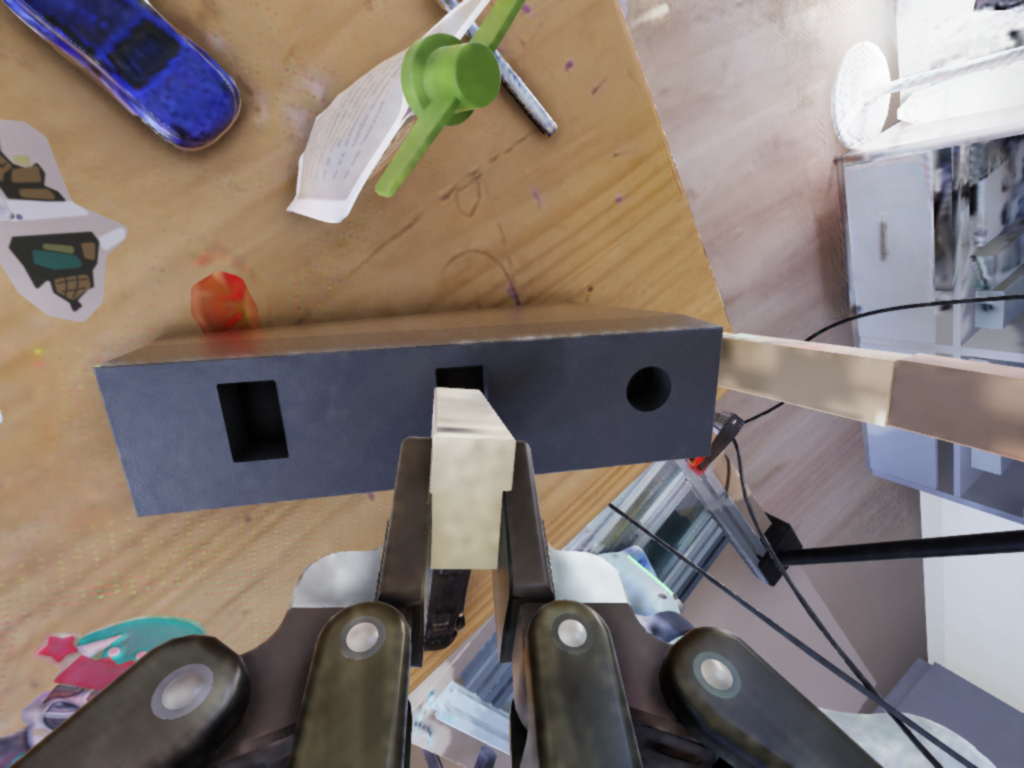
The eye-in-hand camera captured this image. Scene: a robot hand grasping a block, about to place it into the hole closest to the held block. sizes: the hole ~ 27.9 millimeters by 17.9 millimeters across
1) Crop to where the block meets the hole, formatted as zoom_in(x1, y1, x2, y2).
zoom_in(250, 310, 660, 720)
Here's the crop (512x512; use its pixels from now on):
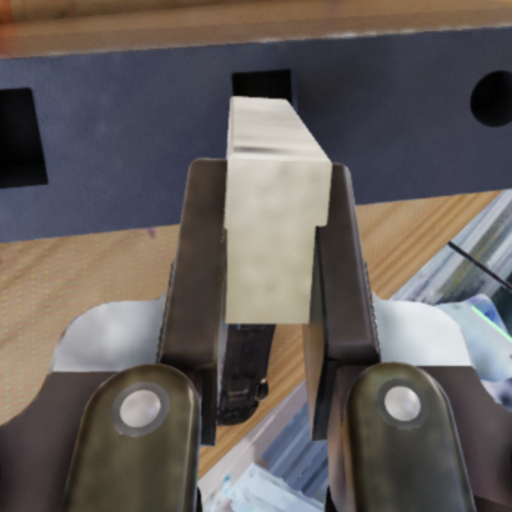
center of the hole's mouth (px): (266, 118)
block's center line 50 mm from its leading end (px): (266, 198)
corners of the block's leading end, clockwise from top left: (230, 95), (287, 99), (280, 190), (224, 188)
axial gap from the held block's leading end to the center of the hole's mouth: 11 mm
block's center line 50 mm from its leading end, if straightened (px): (270, 241)
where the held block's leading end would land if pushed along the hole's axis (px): (253, 129)
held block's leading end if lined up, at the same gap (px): (269, 131)
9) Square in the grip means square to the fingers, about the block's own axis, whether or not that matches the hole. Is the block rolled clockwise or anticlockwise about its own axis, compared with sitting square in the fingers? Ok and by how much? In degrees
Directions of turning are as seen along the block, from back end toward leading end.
clockwise, 1 deg
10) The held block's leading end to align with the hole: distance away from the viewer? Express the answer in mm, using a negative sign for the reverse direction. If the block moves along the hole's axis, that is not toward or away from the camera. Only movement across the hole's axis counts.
-3
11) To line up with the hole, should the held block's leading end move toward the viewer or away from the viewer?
toward
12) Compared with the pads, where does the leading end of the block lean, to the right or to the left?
left
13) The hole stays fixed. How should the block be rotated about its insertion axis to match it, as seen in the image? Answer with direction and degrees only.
counterclockwise 8 degrees
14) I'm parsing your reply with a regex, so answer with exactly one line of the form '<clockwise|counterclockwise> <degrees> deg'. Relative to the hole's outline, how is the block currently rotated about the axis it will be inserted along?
clockwise 8 deg
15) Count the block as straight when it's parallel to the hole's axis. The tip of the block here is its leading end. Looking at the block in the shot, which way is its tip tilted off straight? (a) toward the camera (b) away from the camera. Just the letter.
b
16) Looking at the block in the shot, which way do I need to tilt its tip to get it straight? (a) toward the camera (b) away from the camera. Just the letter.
a
